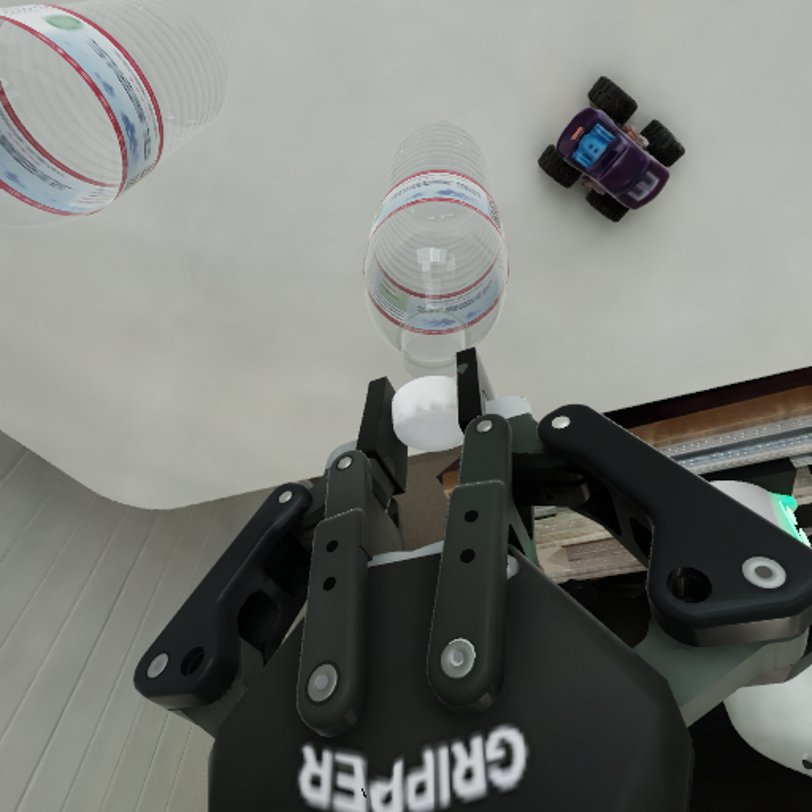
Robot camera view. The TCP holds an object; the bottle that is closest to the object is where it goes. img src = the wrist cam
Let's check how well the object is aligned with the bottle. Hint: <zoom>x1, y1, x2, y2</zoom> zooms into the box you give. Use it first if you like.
<zoom>360, 310, 520, 470</zoom>
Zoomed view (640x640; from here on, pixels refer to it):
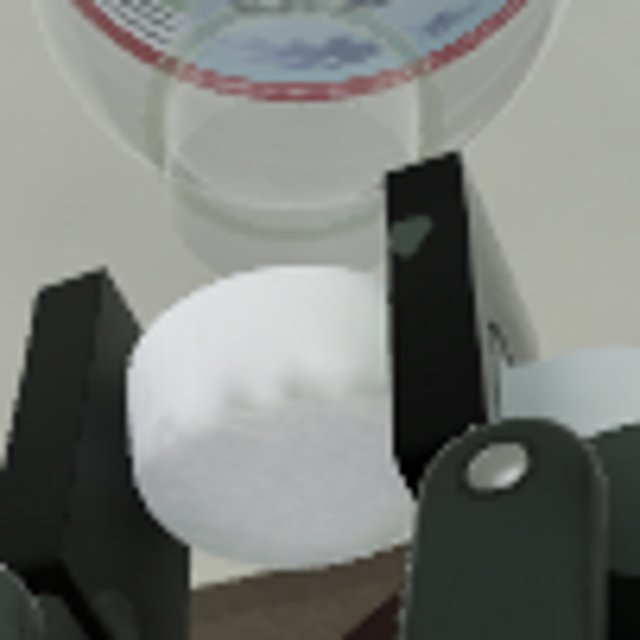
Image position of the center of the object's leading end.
(292, 374)
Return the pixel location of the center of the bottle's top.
(292, 198)
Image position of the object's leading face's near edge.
(294, 261)
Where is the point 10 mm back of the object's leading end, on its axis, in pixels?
(300, 467)
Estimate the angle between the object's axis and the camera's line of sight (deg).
50
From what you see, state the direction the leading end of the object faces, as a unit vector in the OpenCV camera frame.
[-0.03, -0.77, 0.64]
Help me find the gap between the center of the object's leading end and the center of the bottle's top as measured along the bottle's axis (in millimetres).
13.3
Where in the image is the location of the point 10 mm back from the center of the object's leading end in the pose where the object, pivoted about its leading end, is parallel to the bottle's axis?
(291, 459)
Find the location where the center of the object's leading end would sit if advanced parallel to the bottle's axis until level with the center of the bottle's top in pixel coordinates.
(292, 273)
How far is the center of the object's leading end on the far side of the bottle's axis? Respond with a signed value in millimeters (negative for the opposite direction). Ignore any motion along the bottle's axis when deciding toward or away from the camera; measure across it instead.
8.8
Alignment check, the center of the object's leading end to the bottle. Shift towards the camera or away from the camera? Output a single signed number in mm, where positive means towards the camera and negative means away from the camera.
8.8
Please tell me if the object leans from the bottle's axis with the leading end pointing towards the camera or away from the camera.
towards
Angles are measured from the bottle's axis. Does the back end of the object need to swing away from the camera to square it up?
No
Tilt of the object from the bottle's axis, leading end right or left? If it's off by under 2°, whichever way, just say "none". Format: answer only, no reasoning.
left
